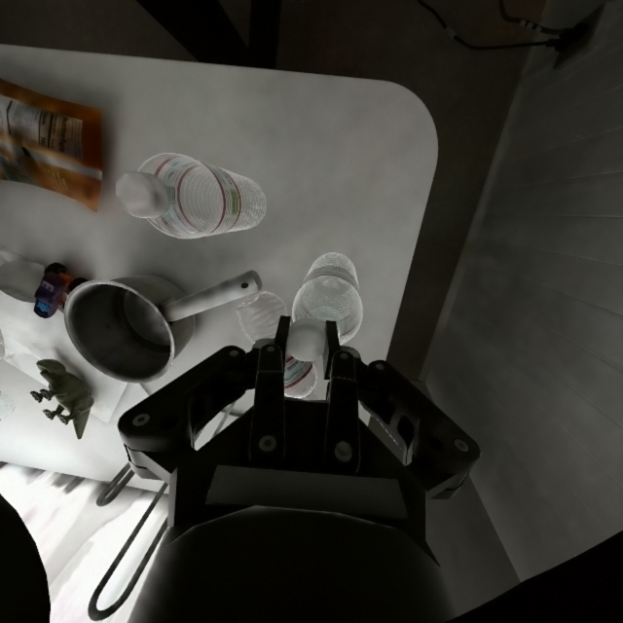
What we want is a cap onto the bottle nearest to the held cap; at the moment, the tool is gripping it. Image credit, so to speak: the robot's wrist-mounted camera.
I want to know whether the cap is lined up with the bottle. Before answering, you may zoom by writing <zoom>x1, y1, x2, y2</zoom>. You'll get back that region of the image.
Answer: <zoom>260, 280, 360, 380</zoom>
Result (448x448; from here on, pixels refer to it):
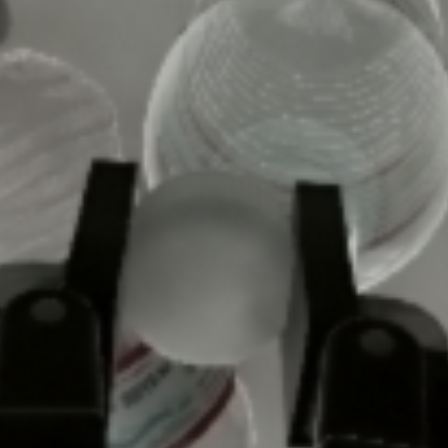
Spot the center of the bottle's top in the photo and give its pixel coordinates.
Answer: (286,225)
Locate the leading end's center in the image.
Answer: (209,255)
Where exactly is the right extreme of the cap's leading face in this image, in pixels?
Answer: (296,270)
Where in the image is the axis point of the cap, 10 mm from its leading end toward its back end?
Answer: (208,281)
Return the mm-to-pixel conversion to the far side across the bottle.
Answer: 5.4
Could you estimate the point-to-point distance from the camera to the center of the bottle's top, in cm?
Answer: 19.4 cm
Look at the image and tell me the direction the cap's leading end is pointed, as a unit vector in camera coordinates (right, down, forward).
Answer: [-0.01, -0.29, 0.96]
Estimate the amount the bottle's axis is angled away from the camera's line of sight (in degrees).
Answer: 26
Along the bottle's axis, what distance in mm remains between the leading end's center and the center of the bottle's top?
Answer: 17.8 mm
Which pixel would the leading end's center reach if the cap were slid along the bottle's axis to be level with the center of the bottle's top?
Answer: (222,206)
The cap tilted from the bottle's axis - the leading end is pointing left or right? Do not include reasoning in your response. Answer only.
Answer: Left
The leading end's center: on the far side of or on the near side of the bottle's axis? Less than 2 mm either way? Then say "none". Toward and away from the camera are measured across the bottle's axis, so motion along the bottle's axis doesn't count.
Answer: none
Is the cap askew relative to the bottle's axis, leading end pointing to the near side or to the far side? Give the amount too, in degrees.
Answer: 6° to the far side
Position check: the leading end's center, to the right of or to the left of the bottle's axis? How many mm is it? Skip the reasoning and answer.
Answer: 11.4 mm left
